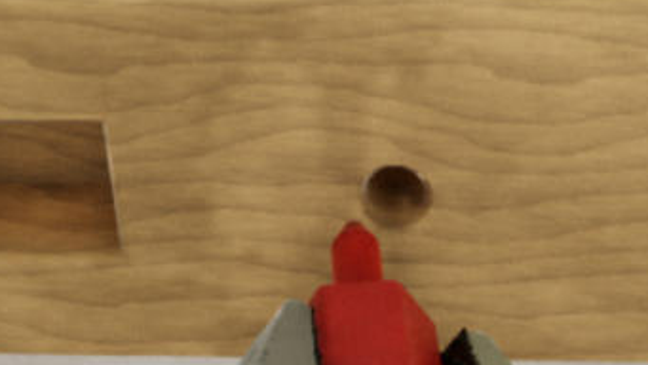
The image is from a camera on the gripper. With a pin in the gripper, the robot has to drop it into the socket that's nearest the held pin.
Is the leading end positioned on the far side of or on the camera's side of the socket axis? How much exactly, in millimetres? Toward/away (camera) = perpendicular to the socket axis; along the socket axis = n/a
3.2 mm to the far side
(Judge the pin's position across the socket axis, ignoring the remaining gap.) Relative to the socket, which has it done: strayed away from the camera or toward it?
away
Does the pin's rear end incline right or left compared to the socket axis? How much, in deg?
5° right
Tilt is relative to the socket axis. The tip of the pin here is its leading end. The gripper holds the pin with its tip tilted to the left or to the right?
The tip is tilted to the left.
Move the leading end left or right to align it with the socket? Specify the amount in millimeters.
5.8 mm right
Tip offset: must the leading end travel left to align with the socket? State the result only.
No
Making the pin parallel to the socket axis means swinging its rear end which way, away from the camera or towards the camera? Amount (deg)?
1° away
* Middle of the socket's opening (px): (395, 197)
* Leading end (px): (353, 228)
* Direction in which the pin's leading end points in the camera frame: [-0.04, -0.47, 0.88]
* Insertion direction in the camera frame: [0.05, -0.48, 0.87]
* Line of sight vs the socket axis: 35°
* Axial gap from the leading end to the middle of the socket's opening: 3.9 mm
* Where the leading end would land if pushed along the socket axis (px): (354, 212)
